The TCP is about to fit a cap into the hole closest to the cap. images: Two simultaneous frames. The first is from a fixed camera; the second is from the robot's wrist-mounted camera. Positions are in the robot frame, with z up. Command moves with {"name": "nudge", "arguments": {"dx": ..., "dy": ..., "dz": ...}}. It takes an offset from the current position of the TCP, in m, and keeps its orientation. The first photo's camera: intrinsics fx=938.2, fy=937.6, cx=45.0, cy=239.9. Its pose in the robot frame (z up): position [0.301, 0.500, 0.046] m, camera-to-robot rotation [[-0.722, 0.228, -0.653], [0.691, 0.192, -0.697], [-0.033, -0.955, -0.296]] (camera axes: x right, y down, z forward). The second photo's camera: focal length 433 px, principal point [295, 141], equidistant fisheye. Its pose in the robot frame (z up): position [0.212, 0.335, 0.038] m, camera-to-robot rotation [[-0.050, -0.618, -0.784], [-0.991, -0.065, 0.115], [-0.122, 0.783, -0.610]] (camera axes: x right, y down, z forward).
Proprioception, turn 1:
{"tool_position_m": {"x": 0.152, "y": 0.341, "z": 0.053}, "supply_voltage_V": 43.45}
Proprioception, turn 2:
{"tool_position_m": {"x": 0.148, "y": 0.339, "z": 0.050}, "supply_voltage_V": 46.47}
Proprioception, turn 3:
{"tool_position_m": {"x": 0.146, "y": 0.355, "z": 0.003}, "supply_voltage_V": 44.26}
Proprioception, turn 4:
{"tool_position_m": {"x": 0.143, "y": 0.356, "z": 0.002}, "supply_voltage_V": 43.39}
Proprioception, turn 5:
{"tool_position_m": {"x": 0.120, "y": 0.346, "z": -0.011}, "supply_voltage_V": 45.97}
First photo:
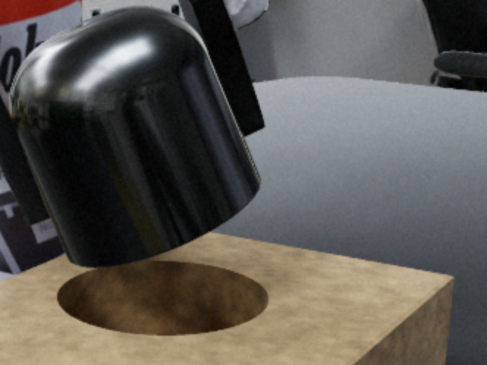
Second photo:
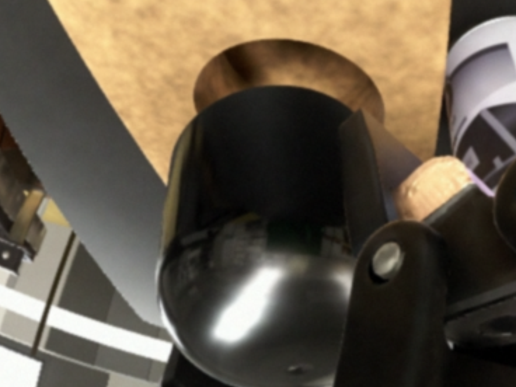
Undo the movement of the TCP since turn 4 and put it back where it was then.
{"name": "nudge", "arguments": {"dx": 0.023, "dy": 0.010, "dz": 0.013}}
